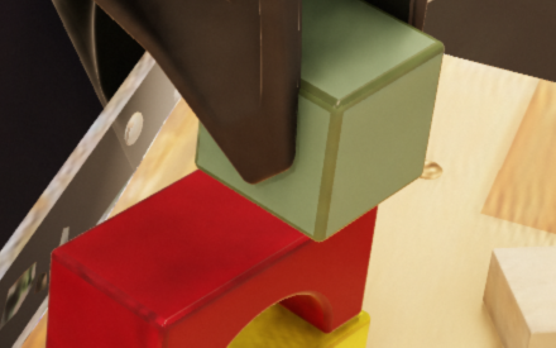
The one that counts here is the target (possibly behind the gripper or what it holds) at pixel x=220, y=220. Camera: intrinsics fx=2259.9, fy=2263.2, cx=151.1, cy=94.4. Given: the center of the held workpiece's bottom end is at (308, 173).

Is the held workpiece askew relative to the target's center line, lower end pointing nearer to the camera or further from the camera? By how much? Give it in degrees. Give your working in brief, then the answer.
If it were straight, the held workpiece would be seen about 55° from end-on
It's seen about 54° from end-on
Its upper end leans 55 - 54 = 1° nearer to the camera, so its lower end points further from the camera
So: 1° further
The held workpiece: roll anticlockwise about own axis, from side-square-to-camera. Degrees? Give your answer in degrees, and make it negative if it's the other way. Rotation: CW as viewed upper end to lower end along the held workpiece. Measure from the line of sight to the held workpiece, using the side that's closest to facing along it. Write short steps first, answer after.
Across its lower end, its midline runs from (245, 135) to (373, 212)
Square to the camera, that would run from (225, 161) to (391, 185)
So it's rolled about 35° clockwise
So: -35
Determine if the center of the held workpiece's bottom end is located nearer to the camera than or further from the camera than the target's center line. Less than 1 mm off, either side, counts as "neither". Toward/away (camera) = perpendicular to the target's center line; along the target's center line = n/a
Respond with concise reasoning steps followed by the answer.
Lower end at (308, 173), target at (220, 220)
Gap along the axis ≈ 23.1 mm
Pushed straight on, it lands at (293, 277)
Its miss has a component of 47.3 px nearer to the camera
Scale that way ≈ 3.3 px/mm
Offset = 47.3 / 3.3 = 14.3 mm
So: nearer
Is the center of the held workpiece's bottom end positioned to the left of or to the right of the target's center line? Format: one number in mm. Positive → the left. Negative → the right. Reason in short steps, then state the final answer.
Lower end at (308, 173), target at (220, 220)
Gap along the axis ≈ 23.1 mm
Pushed straight on, it lands at (293, 277)
Its miss has a component of 80.2 px to the right
Scale that way ≈ 5.45 px/mm
Offset = 80.2 / 5.45 = 14.7 mm
So: -14.7
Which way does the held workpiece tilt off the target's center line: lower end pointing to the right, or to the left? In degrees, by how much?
0°
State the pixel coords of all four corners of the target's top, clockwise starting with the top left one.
(47, 248), (268, 125), (383, 192), (165, 327)
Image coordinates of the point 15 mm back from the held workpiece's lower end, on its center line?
(318, 103)
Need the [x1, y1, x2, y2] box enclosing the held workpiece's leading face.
[190, 104, 425, 248]
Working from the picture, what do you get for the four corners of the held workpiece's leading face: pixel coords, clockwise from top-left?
(190, 168), (298, 104), (425, 178), (318, 248)
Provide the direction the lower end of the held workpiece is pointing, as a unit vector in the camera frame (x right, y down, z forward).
[-0.07, 0.82, 0.57]
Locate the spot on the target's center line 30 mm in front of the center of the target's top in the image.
(235, 85)
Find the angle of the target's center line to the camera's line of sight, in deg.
53
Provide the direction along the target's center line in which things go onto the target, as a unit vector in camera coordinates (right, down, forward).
[-0.08, 0.83, 0.55]
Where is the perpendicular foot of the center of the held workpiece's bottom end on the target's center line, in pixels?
(231, 117)
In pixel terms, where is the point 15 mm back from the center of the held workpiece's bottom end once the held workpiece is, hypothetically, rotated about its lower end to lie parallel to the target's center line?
(318, 102)
